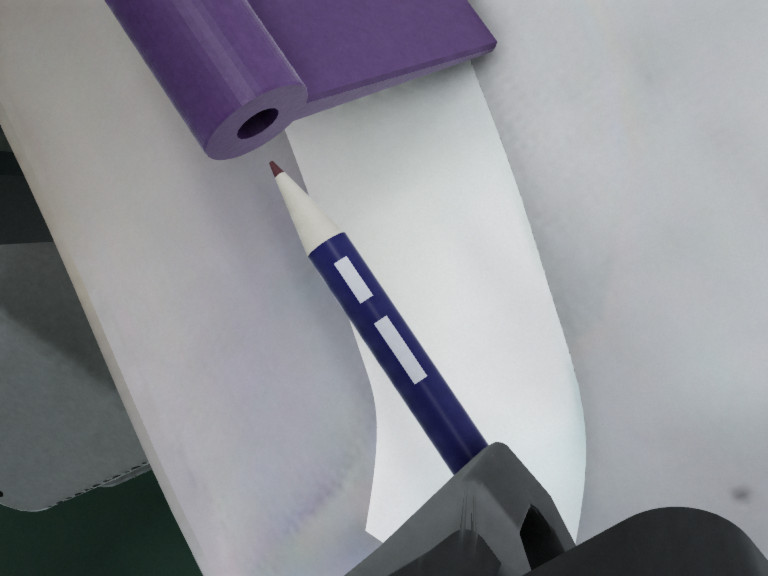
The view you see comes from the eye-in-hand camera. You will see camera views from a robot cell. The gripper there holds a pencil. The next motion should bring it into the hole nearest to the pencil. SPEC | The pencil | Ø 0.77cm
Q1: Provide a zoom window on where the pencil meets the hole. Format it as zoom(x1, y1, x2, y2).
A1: zoom(110, 100, 370, 360)
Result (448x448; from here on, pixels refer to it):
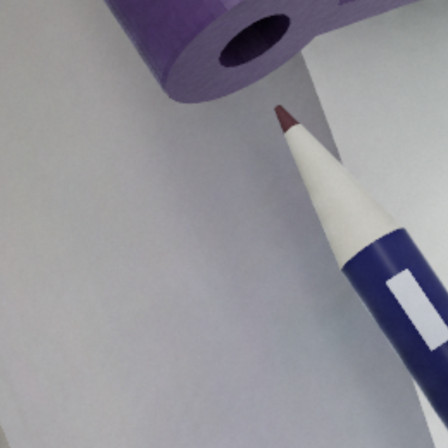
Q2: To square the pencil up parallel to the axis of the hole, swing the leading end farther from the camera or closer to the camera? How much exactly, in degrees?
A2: 2° farther
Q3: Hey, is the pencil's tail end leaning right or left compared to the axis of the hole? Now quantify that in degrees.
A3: 0°
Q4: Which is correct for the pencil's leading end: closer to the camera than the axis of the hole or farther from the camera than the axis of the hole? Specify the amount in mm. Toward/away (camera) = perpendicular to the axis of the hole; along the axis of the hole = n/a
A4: 5 mm closer
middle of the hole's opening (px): (255, 40)
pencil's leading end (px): (276, 105)
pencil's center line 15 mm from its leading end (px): (358, 227)
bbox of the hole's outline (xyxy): [219, 14, 290, 67]
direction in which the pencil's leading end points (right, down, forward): [-0.56, -0.82, 0.10]
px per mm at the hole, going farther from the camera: 3.5
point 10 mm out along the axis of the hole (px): (306, 117)
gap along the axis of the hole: 9 mm
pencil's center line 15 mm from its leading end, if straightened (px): (357, 226)
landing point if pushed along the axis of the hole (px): (229, 35)
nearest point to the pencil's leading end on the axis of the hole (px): (300, 108)
